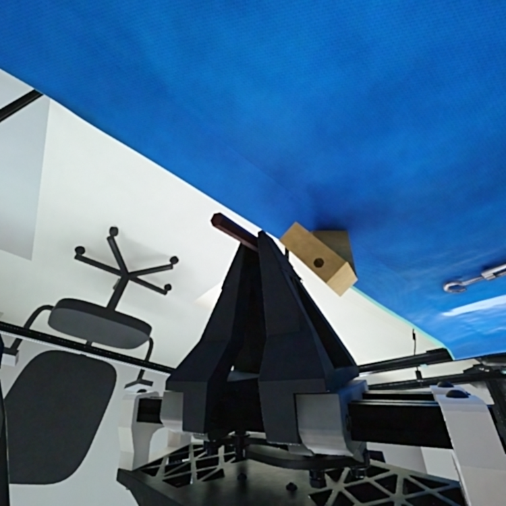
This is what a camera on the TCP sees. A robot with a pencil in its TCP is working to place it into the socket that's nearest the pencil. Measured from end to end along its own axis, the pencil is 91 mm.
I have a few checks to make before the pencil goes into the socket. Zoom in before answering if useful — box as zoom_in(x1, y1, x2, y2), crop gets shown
zoom_in(240, 230, 340, 330)
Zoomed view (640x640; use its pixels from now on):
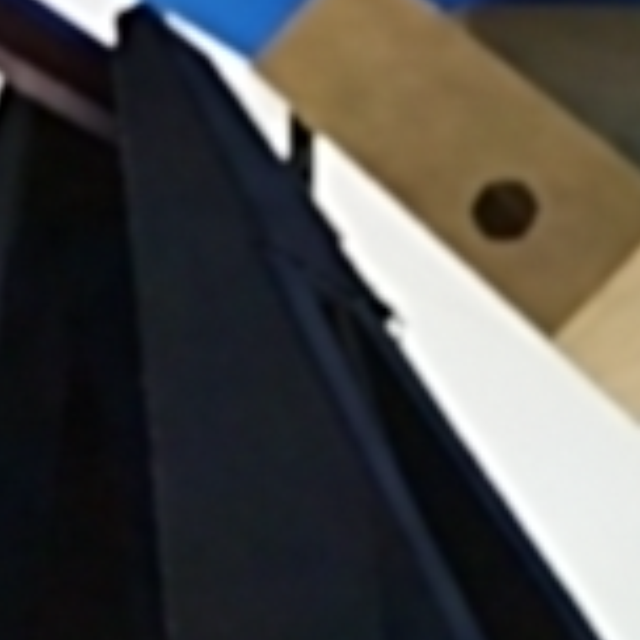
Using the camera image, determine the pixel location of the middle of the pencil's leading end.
(345, 238)
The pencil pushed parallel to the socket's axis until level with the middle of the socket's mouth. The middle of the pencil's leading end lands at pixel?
(379, 266)
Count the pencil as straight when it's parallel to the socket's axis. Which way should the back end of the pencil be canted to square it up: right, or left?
It should be canted right.
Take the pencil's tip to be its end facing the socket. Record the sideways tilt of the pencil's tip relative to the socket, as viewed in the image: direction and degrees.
Right, 2°
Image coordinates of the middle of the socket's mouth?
(504, 210)
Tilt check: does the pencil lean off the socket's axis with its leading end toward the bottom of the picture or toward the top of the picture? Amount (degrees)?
up, 2 degrees
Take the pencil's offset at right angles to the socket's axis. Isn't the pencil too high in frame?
No
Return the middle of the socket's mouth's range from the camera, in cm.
19.6 cm
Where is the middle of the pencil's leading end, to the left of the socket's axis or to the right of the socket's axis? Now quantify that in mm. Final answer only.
left, 15.4 mm
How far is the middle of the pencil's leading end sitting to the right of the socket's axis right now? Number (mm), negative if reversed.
-15.4
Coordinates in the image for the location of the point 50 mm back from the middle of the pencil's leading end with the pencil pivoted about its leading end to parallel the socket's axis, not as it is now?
(153, 85)
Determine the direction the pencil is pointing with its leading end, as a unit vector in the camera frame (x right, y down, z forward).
[0.50, 0.27, 0.82]
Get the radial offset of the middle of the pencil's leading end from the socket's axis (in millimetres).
16.1 mm
